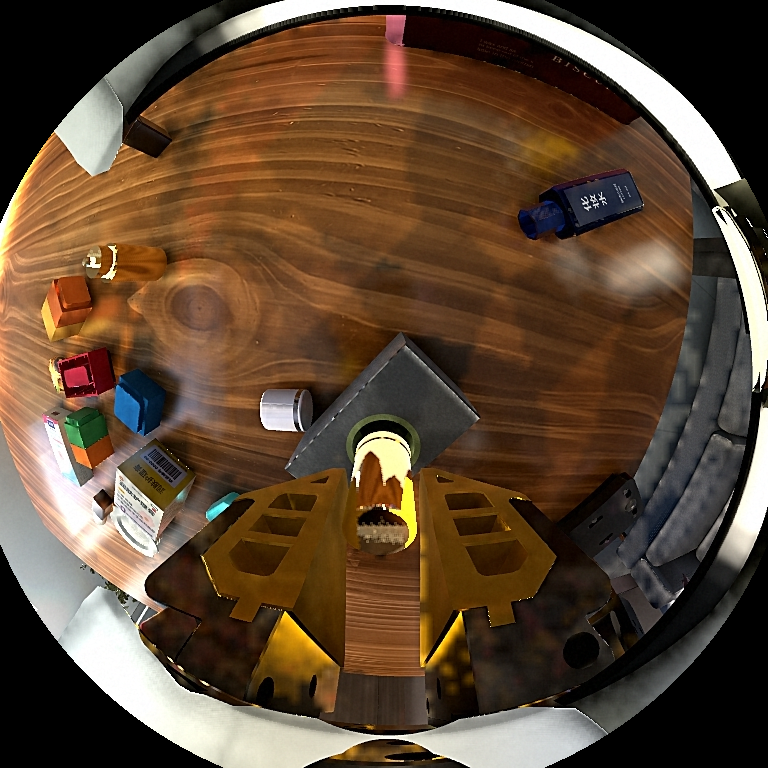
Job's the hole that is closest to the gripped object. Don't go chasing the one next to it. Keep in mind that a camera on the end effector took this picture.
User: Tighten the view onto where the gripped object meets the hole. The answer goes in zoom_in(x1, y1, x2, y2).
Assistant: zoom_in(300, 380, 500, 580)
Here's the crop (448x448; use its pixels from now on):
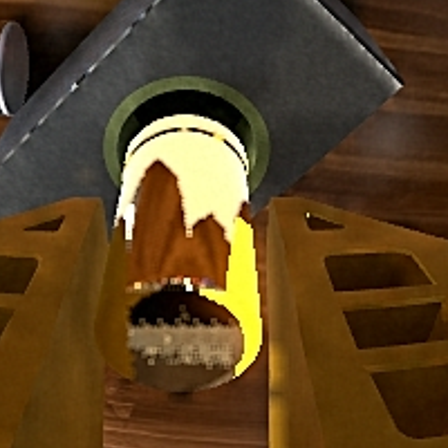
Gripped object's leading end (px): (186, 168)
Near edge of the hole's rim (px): (188, 89)
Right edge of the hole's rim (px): (256, 154)
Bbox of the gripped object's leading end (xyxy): [125, 115, 247, 217]
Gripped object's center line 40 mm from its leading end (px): (178, 338)
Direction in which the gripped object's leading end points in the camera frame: [0.02, -0.31, 0.95]
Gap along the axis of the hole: 9.0 mm
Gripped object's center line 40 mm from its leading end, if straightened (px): (180, 335)
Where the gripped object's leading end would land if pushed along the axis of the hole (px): (187, 143)

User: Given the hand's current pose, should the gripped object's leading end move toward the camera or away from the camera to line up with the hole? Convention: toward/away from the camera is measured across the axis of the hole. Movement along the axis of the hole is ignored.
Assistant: Away

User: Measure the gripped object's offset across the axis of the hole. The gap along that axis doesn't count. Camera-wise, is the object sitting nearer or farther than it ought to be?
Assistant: nearer
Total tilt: 1°
